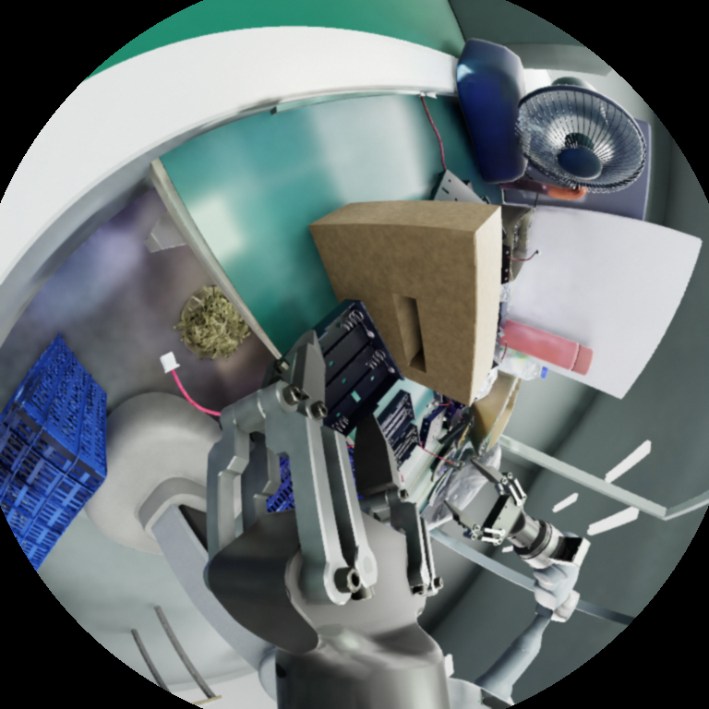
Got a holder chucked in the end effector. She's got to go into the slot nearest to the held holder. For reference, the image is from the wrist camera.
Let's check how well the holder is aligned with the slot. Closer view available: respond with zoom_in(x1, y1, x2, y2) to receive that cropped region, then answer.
zoom_in(280, 220, 530, 470)
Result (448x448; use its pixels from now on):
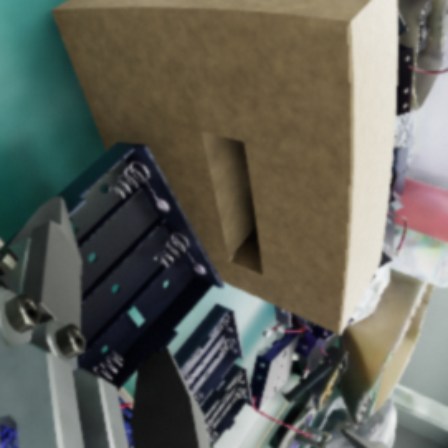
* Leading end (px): (176, 217)
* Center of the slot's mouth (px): (235, 210)
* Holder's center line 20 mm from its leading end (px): (136, 258)
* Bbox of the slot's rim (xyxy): [200, 131, 262, 274]
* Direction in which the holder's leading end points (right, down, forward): [0.67, -0.68, 0.30]
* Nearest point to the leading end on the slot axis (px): (205, 245)
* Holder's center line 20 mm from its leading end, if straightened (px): (138, 257)
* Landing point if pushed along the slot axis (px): (208, 183)
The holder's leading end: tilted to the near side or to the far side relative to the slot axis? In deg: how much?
6 degrees to the near side
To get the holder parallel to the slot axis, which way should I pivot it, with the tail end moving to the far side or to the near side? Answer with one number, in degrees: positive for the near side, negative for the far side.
6
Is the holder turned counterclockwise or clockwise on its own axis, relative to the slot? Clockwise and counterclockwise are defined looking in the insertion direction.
Counterclockwise
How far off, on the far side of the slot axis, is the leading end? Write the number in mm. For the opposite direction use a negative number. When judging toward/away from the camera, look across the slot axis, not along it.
-1.1
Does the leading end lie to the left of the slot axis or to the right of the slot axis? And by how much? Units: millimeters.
13.4 mm left
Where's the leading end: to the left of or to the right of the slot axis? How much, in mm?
13.4 mm left
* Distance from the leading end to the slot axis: 13.4 mm
